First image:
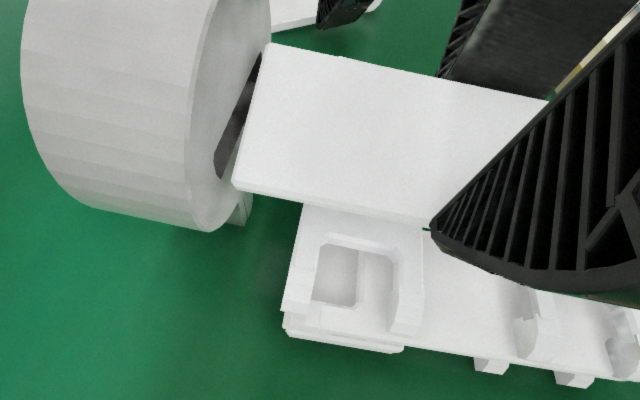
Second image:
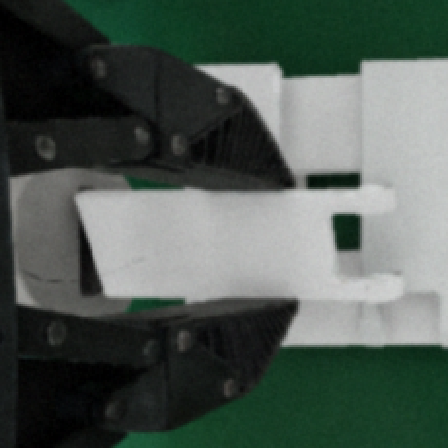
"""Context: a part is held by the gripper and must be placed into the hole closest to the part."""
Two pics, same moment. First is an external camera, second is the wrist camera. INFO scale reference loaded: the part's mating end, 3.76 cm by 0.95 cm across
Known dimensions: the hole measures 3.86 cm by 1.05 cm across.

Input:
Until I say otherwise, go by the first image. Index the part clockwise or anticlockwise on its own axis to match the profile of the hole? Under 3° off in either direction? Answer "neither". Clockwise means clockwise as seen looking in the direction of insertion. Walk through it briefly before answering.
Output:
Across its leading end, its midline runs from [232, 188] to [268, 50]
Matched to the hole, that would run from [227, 176] to [269, 69]
So it's rolled about 21° anticlockwise
Answer: clockwise

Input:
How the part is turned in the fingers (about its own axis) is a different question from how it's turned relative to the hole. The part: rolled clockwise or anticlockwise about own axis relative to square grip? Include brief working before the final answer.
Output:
Across its leading end, its midline runs from [232, 188] to [268, 50]
Square in the fingers, that would run from [227, 177] to [269, 68]
So it's rolled about 19° anticlockwise
Answer: anticlockwise

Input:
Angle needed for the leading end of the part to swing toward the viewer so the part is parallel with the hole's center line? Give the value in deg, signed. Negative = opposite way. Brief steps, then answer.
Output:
Leading end at [251, 116]
50 mm back along its center line: [446, 156]
If it were straight, that would be at [443, 161]
The difference has a component of 1.7 px toward the viewer
At about 1.58 px/mm, that's 1.7 / 1.58 = 1.1 mm
Its back end leans asin(1.1 / 50) = 1° that way, so its leading end points away from the viewer
Answer: 1

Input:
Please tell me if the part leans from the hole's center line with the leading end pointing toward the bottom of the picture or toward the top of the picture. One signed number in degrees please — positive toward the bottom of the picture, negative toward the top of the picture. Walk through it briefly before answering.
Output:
Leading end at [251, 116]
50 mm back along its center line: [446, 156]
If it were straight, that would be at [443, 161]
The difference has a component of 5.1 px toward the top of the picture
At about 4.03 px/mm, that's 5.1 / 4.03 = 1.3 mm
Its back end leans asin(1.3 / 50) = 1° that way, so its leading end points toward the bottom of the picture
Answer: 1
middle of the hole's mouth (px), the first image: [241, 111]
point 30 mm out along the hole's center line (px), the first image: [357, 138]
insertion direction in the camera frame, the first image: [-0.97, -0.22, -0.05]
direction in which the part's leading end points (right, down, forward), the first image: [-0.98, -0.20, -0.02]
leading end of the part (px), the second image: [97, 244]
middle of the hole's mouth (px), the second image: [90, 241]
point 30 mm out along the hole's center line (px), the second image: [172, 242]
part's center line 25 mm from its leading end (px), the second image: [163, 244]
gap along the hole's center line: 2.7 mm
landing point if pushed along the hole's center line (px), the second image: [90, 244]
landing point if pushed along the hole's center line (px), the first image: [240, 113]
